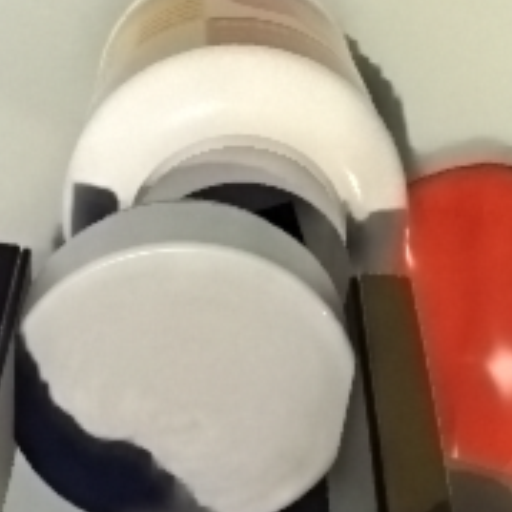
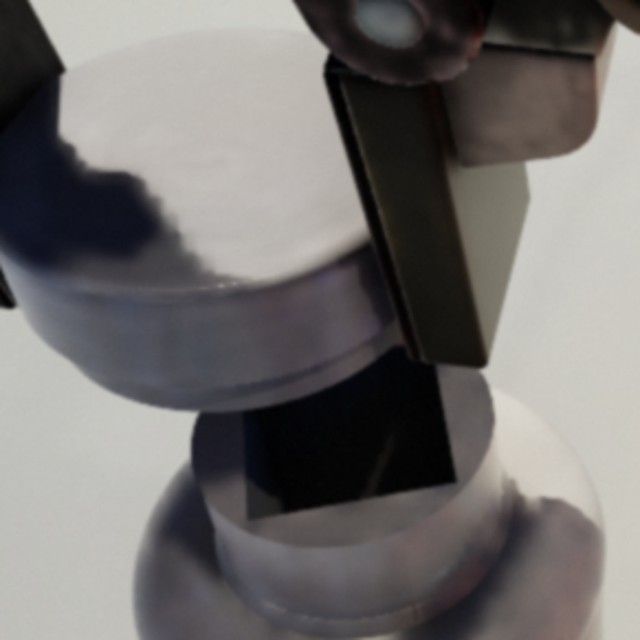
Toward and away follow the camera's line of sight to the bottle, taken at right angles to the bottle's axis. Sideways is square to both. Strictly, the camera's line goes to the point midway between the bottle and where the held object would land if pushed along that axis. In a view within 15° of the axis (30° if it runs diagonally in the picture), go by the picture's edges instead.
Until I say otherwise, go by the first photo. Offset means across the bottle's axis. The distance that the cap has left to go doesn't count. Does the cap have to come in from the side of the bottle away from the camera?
No

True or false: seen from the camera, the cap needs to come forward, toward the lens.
False

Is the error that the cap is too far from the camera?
No

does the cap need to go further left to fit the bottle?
no

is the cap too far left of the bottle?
yes

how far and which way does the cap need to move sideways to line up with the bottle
7.5 mm right
